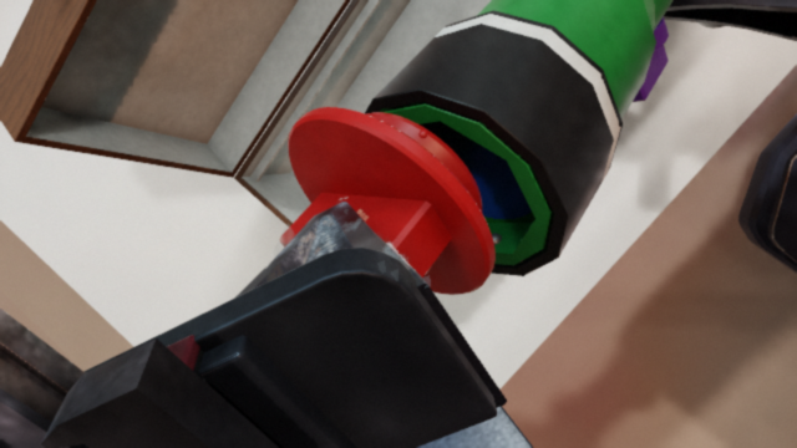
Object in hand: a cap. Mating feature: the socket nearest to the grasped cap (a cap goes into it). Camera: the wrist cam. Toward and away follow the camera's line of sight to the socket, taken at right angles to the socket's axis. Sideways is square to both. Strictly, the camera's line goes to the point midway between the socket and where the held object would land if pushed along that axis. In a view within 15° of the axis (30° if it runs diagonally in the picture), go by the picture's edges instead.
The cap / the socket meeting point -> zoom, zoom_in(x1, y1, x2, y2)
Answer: zoom_in(310, 0, 630, 320)
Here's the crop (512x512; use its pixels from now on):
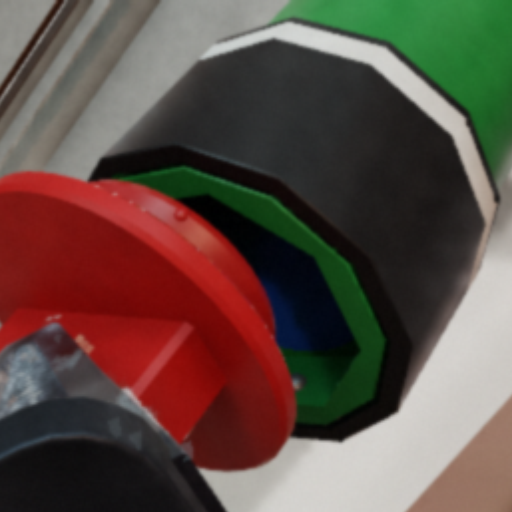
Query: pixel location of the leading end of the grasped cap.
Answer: (165, 281)
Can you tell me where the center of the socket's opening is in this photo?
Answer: (226, 308)
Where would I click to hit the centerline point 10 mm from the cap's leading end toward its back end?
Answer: (128, 325)
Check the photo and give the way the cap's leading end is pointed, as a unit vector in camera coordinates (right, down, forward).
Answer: [0.57, -0.70, 0.44]
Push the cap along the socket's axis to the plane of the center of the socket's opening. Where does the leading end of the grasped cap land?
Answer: (182, 262)
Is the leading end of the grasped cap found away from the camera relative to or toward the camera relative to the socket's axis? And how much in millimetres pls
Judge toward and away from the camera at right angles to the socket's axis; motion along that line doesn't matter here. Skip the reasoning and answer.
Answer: 2.5 mm toward
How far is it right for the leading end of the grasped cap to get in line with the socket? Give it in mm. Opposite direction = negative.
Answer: +10.0
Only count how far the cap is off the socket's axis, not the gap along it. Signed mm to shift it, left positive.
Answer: -10.0 mm
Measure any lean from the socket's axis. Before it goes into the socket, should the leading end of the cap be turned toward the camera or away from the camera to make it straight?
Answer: away
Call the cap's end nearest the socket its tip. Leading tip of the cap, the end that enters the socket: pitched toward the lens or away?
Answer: Toward the lens
